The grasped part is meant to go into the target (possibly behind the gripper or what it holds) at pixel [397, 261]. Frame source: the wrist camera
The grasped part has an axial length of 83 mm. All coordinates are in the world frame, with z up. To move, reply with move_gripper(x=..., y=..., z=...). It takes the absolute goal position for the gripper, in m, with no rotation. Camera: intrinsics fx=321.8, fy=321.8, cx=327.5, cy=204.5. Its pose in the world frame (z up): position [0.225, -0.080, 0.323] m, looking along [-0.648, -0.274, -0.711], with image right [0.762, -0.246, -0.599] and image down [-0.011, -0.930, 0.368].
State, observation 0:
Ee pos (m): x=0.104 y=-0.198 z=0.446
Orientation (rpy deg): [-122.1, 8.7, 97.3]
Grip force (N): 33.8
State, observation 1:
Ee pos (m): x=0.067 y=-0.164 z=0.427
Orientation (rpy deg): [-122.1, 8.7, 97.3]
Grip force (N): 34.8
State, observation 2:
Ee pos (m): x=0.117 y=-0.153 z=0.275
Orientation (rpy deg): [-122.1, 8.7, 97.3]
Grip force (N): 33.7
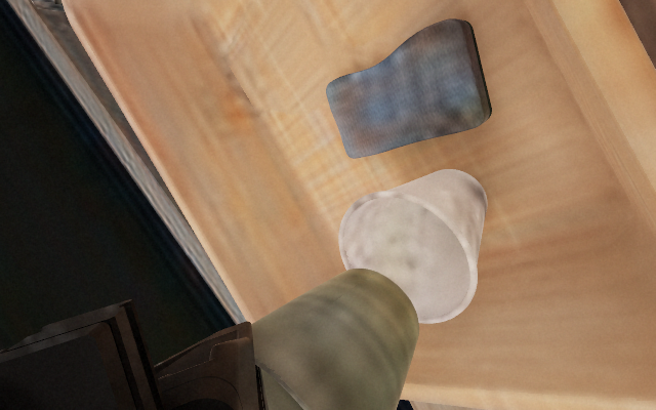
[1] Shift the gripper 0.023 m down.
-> move_gripper(x=0.117, y=-0.153, z=0.252)
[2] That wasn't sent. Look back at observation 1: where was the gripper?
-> x=0.067 y=-0.164 z=0.427
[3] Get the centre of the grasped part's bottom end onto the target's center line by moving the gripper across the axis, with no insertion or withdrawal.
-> move_gripper(x=0.121, y=-0.137, z=0.275)
